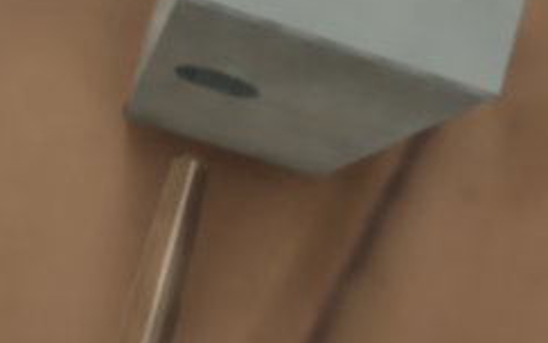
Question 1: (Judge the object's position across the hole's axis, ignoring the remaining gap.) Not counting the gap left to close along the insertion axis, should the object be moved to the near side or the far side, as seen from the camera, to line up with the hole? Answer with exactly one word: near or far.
near

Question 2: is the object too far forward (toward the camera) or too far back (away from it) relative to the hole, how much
too far back, 4.4 mm
